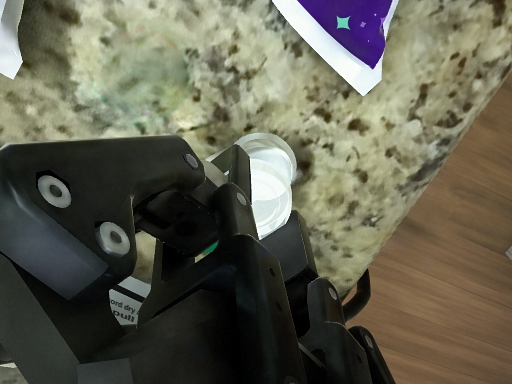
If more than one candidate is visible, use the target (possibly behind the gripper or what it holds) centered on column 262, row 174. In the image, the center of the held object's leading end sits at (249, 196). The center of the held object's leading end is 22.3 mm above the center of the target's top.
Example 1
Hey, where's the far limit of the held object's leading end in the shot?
(253, 230)
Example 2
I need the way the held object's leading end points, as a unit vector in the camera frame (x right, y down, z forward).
[0.02, -0.51, 0.86]
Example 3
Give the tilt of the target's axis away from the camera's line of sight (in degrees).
26 degrees
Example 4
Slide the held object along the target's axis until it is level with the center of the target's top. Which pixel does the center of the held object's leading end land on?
(248, 171)
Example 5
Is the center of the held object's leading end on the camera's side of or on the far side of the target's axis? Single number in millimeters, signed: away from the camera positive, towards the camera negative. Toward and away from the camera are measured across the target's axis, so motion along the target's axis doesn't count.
-2.2
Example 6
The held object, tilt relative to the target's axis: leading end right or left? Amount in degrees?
right, 4 degrees
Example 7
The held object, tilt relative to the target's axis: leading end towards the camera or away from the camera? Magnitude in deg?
towards, 2 degrees
